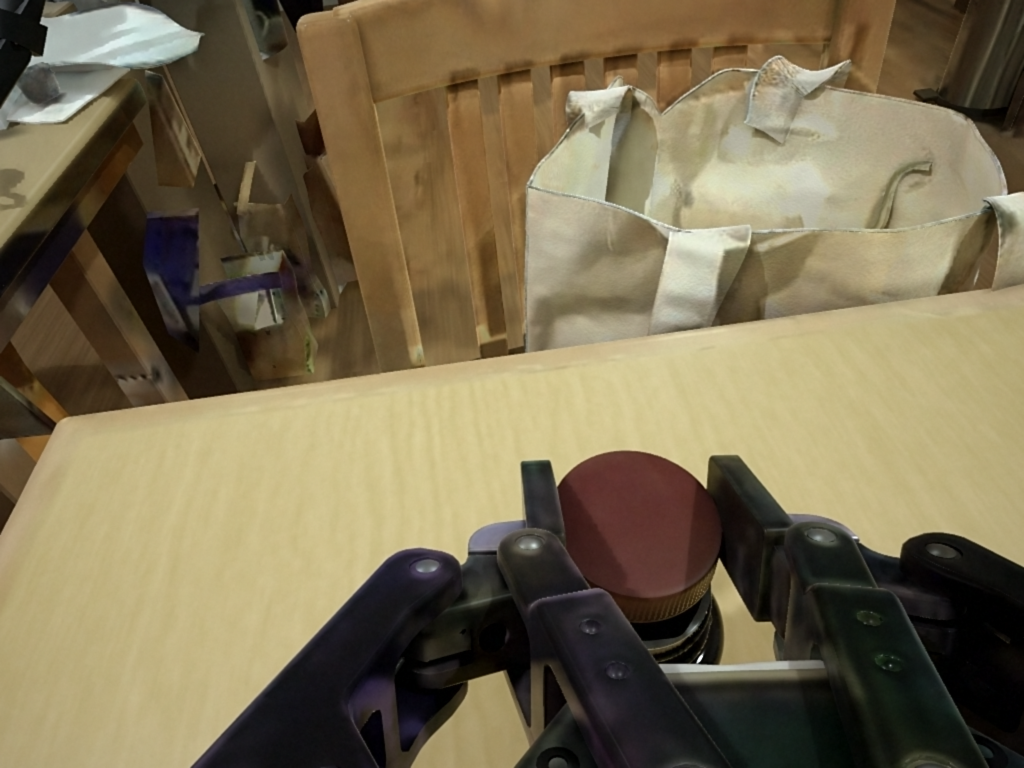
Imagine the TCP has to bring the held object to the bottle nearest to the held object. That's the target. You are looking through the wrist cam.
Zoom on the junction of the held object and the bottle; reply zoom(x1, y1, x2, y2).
zoom(530, 430, 790, 690)
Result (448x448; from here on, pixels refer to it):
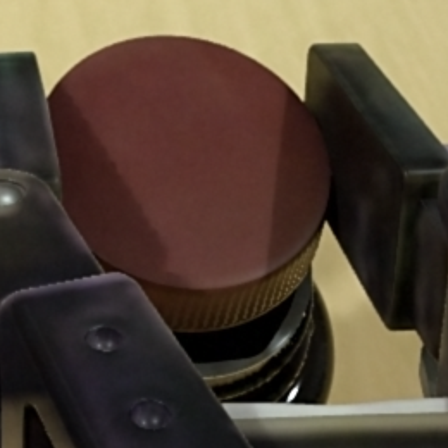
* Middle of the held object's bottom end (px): (171, 191)
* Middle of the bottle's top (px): (185, 256)
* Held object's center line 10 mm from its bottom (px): (180, 153)
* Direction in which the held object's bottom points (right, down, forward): [0.01, 0.69, 0.73]
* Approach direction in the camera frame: [0.08, 0.71, 0.70]
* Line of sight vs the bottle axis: 30°
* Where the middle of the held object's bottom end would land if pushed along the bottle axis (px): (170, 216)
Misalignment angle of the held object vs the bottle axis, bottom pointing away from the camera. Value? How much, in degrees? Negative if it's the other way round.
1
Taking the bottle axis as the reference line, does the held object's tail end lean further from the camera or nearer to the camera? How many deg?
Nearer, 1°
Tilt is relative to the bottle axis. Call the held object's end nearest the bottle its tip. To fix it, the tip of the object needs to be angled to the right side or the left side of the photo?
It needs to be angled to the right side.
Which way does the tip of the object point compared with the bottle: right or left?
Left
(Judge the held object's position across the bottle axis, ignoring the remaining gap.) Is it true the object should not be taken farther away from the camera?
Yes
